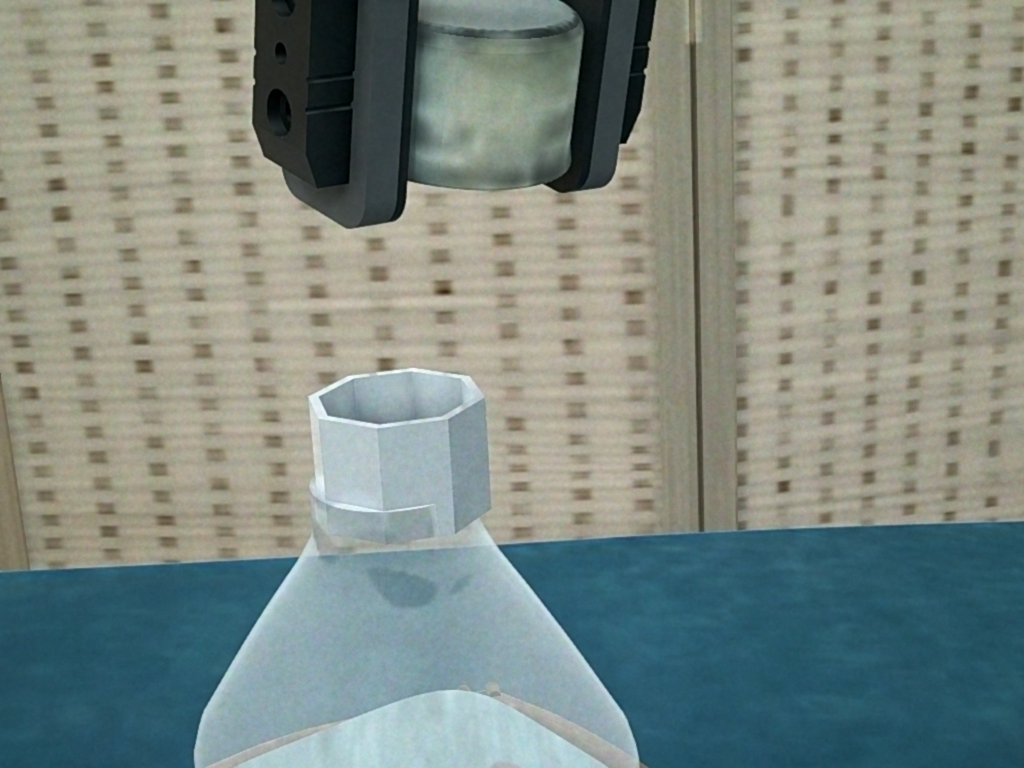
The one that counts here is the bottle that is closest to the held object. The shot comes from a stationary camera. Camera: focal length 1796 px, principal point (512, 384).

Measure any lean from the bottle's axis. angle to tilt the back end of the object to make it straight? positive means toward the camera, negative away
-7°
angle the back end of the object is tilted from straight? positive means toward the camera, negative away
+7°
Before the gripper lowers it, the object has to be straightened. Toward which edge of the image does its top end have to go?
Left
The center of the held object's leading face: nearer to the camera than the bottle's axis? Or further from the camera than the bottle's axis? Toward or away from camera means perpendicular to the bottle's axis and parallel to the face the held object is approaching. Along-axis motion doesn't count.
Further
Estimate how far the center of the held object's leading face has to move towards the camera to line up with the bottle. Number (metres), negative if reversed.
0.0031
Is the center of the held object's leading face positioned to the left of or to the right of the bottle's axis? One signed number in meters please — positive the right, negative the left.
0.0113
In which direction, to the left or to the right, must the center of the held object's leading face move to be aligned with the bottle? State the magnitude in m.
Left, 0.0113 m
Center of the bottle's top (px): (396, 396)
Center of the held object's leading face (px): (457, 151)
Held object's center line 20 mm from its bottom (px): (470, 13)
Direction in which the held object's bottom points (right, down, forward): [-0.10, 0.89, 0.44]
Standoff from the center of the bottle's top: 0.0352 m
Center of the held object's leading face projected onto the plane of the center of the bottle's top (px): (472, 384)
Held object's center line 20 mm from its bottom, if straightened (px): (448, 9)
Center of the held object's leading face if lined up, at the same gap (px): (378, 160)
